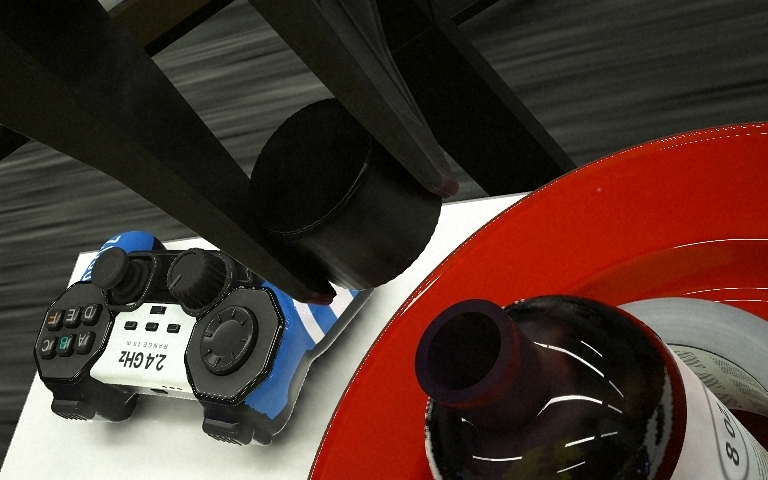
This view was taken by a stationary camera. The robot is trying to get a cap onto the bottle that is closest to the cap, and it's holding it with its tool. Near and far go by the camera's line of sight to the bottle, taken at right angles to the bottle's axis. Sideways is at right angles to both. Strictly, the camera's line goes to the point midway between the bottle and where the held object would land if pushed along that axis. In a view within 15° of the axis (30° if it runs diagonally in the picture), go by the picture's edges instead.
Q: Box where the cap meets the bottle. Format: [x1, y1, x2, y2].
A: [290, 100, 650, 460]
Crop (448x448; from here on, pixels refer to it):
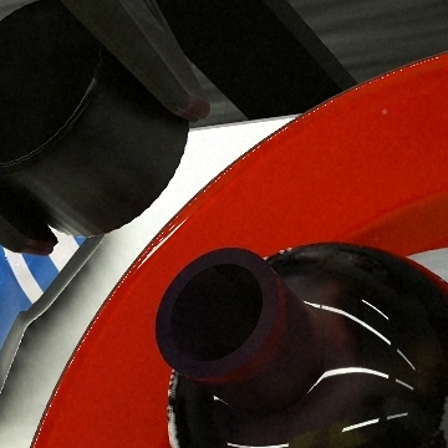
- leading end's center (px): (110, 150)
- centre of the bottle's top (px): (215, 311)
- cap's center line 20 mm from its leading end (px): (21, 84)
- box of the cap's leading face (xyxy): [34, 66, 190, 238]
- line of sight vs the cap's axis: 46°
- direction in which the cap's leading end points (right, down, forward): [0.57, 0.42, 0.71]
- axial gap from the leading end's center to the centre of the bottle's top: 35.7 mm
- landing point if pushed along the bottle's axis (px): (234, 259)
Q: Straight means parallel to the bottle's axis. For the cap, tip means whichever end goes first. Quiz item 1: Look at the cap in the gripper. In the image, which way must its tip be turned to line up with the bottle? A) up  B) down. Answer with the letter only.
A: B
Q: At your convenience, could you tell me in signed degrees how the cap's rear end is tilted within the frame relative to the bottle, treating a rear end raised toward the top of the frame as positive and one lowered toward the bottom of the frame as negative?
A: -3°
